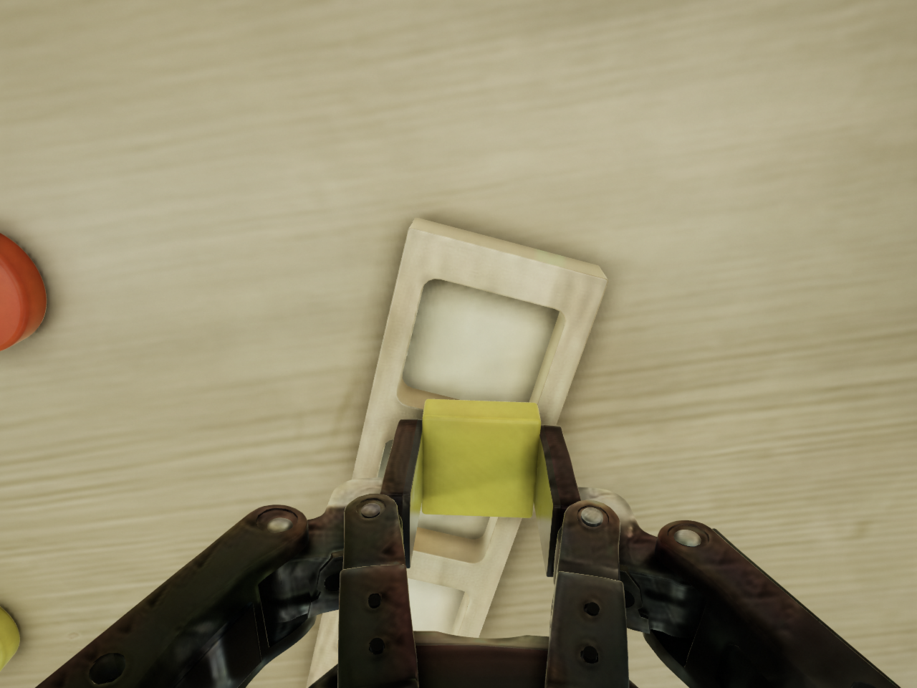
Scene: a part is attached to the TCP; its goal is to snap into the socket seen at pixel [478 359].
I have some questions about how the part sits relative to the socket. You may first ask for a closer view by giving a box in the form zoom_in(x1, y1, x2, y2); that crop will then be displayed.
zoom_in(310, 150, 800, 640)
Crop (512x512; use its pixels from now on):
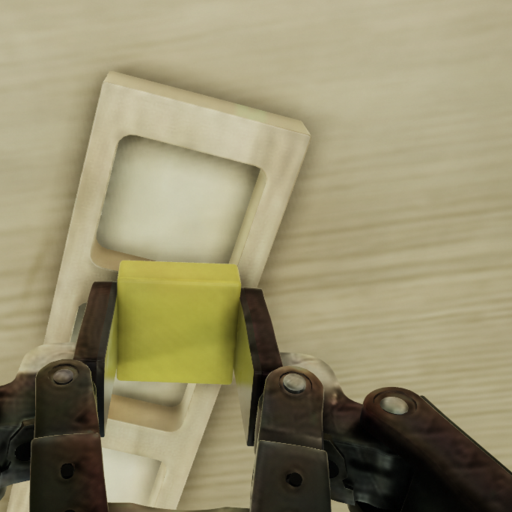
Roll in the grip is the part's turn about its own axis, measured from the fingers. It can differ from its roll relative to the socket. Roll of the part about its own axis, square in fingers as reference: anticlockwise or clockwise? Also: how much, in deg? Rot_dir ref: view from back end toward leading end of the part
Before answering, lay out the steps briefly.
Across its leading end, its midline runs from (119, 309) to (233, 313)
Square in the fingers, that would run from (119, 310) to (233, 313)
So it's rolled about 1° clockwise
Answer: 1 degree clockwise
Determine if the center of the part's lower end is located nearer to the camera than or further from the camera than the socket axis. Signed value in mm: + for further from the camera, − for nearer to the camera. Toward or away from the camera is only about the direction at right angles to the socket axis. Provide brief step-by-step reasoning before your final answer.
Leading end at (176, 311), socket at (175, 219)
Gap along the axis ≈ 3.2 mm
Pushed straight in, it lands at (176, 305)
Its miss has a component of 86.6 px further from the camera
Scale that way ≈ 3.25 px/mm
Offset = 86.6 / 3.25 = 26.6 mm
Answer: +26.6
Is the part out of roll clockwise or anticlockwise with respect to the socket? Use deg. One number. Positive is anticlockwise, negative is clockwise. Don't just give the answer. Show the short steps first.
Across its leading end, its midline runs from (119, 309) to (233, 313)
Matched to the socket, that would run from (120, 299) to (230, 324)
So it's rolled about 13° anticlockwise
Answer: +13
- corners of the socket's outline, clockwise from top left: (119, 131), (271, 170), (226, 298), (87, 264)
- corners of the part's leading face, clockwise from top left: (119, 258), (237, 262), (229, 361), (118, 357)
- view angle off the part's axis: 32 degrees
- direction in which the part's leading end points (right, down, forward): [0.02, -0.38, 0.92]
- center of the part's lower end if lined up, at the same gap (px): (175, 224)
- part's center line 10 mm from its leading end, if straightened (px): (176, 332)
